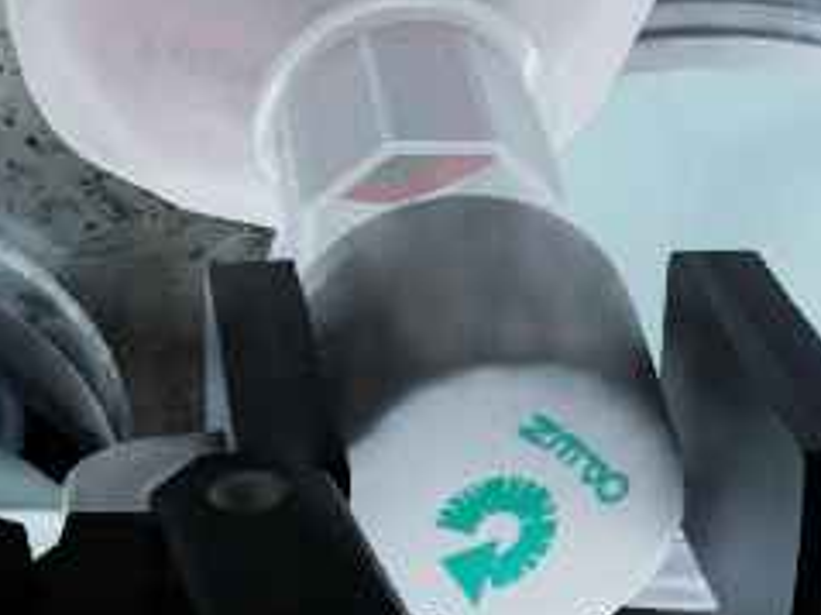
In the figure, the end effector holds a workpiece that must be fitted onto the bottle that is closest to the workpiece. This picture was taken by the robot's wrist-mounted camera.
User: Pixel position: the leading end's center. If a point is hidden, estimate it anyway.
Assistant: (452, 355)
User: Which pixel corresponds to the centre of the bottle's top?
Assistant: (430, 251)
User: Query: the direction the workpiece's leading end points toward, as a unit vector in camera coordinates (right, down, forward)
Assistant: [-0.04, -0.48, 0.87]
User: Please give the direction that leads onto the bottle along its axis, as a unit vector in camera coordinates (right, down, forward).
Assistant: [-0.05, -0.60, 0.80]
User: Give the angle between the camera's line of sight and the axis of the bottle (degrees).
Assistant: 39 degrees
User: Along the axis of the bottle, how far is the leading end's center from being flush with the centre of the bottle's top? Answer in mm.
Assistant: 20.4 mm
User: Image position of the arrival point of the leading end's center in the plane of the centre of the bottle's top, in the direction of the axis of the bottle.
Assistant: (419, 217)
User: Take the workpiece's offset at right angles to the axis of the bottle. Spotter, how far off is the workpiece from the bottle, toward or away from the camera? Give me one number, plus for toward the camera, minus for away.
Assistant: +4.4 mm
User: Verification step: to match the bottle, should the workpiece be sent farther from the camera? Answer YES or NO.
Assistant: YES
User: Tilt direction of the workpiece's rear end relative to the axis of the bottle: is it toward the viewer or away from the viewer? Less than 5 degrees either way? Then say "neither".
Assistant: Toward
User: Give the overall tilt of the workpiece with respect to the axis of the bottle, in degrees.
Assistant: 8 degrees
